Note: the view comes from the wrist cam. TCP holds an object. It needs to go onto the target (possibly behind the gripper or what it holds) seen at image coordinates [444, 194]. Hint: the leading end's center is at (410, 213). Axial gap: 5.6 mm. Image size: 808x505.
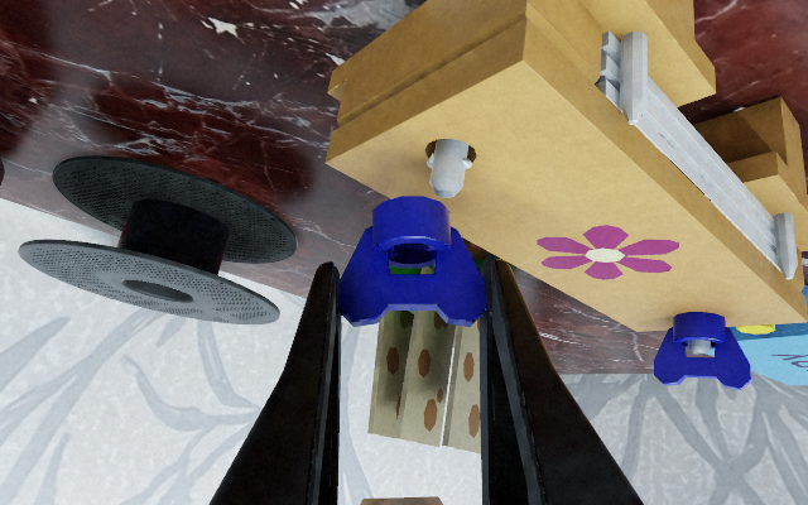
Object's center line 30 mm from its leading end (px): (412, 317)
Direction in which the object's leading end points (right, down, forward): [-0.01, -0.92, 0.40]
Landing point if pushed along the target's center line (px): (413, 195)
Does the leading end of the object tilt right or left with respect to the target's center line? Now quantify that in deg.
Left, 9.7 degrees
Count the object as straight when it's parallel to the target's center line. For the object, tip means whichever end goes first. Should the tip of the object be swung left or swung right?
It should be swung right.
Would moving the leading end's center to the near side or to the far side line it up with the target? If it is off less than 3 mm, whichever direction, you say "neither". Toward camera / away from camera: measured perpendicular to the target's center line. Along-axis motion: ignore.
Near side
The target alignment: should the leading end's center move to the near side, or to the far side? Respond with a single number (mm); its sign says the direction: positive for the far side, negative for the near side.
-4
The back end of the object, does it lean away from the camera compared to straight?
No
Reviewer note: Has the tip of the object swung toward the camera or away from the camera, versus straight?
The tip has swung 3.2° away from the camera.
